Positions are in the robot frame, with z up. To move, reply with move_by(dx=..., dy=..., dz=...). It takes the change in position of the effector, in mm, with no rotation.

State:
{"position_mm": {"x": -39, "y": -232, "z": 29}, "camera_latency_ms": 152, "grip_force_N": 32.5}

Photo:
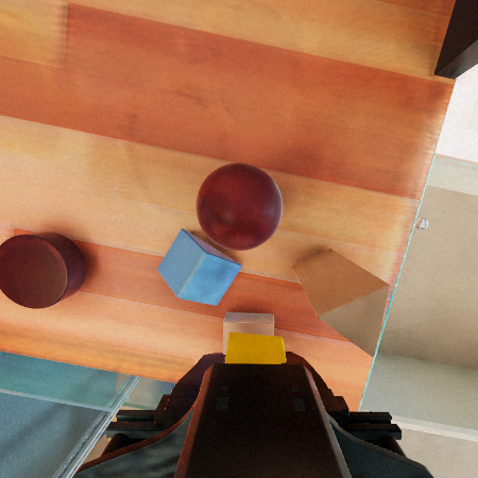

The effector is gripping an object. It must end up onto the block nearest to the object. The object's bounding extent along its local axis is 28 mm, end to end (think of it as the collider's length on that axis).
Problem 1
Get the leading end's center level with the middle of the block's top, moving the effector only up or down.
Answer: move_by(dx=0, dy=0, dz=-6)

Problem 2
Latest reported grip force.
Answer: 32.5 N
